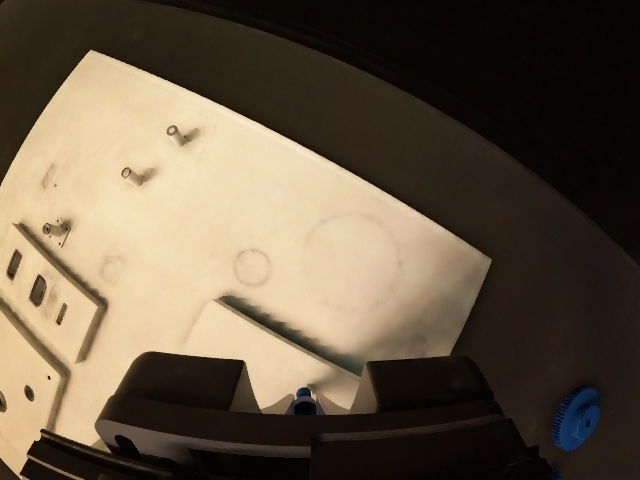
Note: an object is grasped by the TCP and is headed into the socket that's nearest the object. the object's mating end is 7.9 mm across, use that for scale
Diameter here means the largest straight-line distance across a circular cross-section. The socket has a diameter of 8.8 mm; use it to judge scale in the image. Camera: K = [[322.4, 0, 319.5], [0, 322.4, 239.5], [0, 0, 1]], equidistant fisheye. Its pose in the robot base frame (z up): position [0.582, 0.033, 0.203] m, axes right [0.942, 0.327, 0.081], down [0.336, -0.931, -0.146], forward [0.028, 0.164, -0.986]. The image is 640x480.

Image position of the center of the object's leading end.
[303, 393]

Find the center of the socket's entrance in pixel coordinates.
[304, 394]

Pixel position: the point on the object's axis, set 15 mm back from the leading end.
[304, 403]

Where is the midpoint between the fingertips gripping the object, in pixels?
[304, 400]

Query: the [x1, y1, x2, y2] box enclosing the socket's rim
[296, 387, 311, 401]

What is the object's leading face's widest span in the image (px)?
14 px

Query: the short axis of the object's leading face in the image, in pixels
13 px

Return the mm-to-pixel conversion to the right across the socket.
1.7

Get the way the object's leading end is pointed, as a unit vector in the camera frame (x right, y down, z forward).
[-0.08, 0.13, 0.99]

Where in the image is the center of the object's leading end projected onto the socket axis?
[304, 397]

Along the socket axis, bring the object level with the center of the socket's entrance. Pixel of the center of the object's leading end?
[303, 391]

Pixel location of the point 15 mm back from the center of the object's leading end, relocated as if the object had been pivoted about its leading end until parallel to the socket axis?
[304, 402]

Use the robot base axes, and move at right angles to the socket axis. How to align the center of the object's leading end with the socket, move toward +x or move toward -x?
+x

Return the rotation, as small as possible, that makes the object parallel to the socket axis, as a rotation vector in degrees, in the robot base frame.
[-1, 0, 0]

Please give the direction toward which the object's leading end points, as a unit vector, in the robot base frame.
[0.00, 0.01, -1.00]

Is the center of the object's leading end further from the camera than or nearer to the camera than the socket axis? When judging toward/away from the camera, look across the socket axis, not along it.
nearer

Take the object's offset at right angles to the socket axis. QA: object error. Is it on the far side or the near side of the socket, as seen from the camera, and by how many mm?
Near side, 2.1 mm
